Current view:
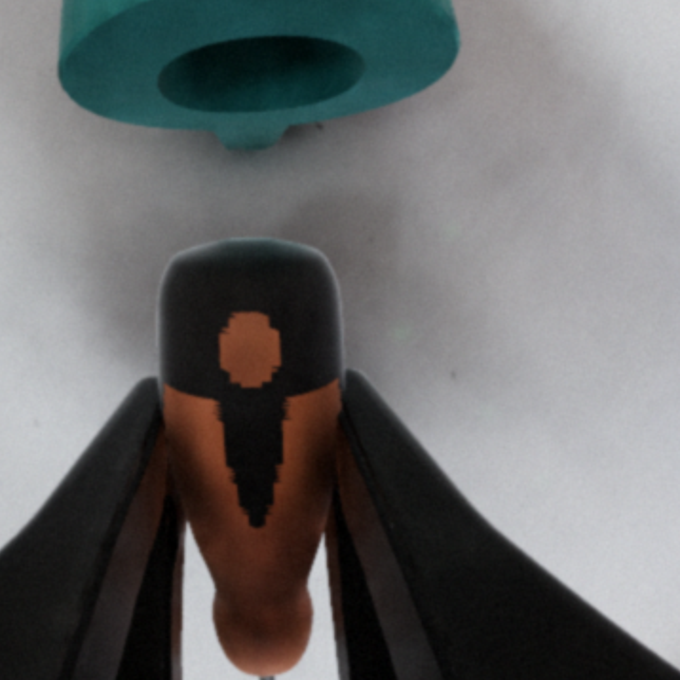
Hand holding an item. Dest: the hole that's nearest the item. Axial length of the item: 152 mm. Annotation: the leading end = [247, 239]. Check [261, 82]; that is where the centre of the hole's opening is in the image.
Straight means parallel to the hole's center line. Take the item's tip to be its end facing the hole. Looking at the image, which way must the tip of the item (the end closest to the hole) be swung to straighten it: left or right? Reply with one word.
left

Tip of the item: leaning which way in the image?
Right

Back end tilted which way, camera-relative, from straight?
Away from the camera.

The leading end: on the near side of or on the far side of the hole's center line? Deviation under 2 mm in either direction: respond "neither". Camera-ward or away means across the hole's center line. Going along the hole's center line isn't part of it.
far side

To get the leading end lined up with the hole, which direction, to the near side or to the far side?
near side
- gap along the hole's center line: 18.5 mm
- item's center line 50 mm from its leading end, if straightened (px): [279, 568]
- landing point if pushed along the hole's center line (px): [235, 91]
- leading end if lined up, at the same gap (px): [274, 237]
